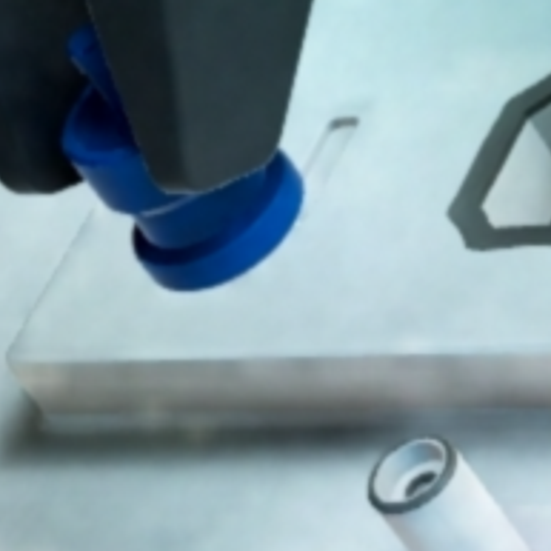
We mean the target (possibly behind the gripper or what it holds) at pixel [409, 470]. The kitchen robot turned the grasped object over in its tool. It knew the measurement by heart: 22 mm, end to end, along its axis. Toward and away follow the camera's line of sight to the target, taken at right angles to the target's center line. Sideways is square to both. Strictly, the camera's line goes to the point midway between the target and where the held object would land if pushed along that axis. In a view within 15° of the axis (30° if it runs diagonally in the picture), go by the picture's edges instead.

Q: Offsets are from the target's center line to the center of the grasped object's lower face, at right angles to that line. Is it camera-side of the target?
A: No.
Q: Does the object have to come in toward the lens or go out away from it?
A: in
